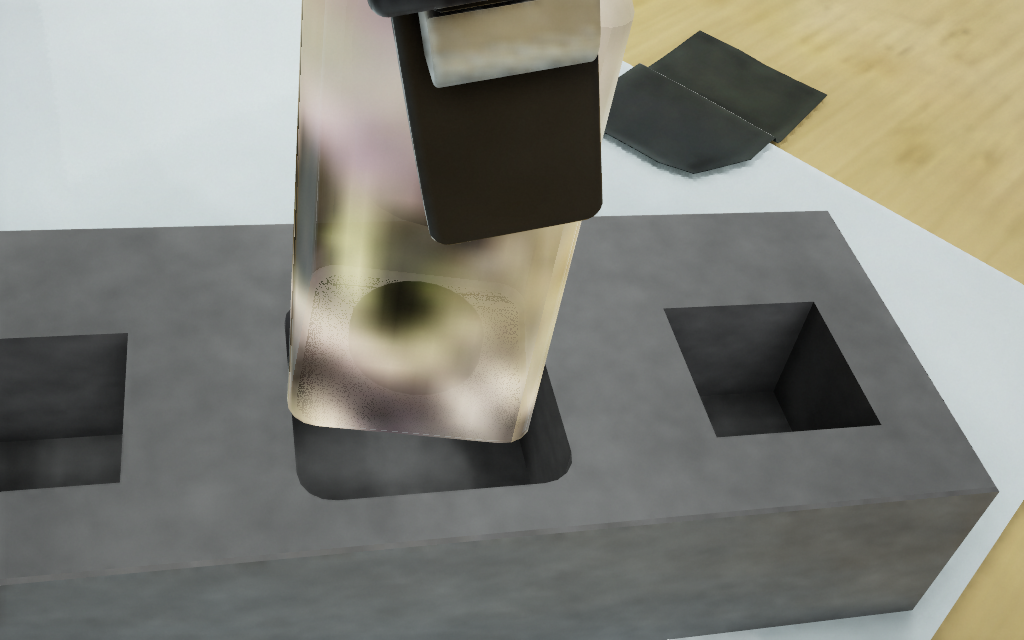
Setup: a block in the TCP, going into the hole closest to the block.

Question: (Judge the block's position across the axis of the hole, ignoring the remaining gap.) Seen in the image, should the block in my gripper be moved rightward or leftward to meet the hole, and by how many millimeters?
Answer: Rightward, 2.2 mm
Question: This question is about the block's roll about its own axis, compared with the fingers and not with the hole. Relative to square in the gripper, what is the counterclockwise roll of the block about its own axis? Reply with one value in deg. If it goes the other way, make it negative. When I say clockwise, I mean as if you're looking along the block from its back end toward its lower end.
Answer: -10
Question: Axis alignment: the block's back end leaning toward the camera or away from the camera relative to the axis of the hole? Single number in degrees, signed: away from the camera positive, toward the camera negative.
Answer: +2
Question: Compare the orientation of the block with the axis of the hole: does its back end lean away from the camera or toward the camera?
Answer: away
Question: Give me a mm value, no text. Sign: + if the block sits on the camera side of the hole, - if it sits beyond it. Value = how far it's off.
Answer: -4.9
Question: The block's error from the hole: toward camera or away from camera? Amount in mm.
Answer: Away from camera, 4.9 mm.
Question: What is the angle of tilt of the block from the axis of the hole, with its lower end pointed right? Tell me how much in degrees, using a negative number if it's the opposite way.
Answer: -1
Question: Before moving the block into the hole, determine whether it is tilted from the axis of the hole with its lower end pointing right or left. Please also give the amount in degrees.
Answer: left, 1 degree
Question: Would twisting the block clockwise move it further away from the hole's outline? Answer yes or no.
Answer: Yes
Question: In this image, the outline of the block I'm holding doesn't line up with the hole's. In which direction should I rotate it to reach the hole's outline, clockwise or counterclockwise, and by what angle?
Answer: Counterclockwise, 11°.
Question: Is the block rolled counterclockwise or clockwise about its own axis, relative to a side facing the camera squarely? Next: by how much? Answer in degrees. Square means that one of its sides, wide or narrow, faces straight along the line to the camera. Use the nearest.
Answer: counterclockwise, 3 degrees
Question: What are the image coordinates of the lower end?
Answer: [413, 352]
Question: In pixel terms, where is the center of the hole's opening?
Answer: [423, 385]
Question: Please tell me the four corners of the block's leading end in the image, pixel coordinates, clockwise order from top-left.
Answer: [311, 266], [523, 289], [529, 450], [282, 427]
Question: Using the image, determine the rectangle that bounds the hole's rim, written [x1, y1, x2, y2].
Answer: [282, 290, 579, 503]
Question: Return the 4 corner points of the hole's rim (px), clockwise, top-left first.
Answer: [282, 299], [523, 290], [579, 480], [299, 503]
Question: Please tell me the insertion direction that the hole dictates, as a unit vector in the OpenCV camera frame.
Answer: [-0.13, 0.71, 0.69]
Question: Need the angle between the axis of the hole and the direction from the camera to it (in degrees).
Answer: 42 degrees
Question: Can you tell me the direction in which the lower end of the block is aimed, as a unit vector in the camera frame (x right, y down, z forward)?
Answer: [-0.16, 0.73, 0.67]
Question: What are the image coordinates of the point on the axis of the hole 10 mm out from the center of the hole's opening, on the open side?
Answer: [428, 343]
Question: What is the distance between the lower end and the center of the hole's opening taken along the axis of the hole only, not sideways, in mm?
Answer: 2.5 mm
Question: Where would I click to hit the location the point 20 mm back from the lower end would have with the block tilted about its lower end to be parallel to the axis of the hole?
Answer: [423, 263]
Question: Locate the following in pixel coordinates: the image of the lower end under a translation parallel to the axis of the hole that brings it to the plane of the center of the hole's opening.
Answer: [412, 362]
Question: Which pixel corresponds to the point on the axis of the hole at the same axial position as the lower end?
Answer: [424, 375]
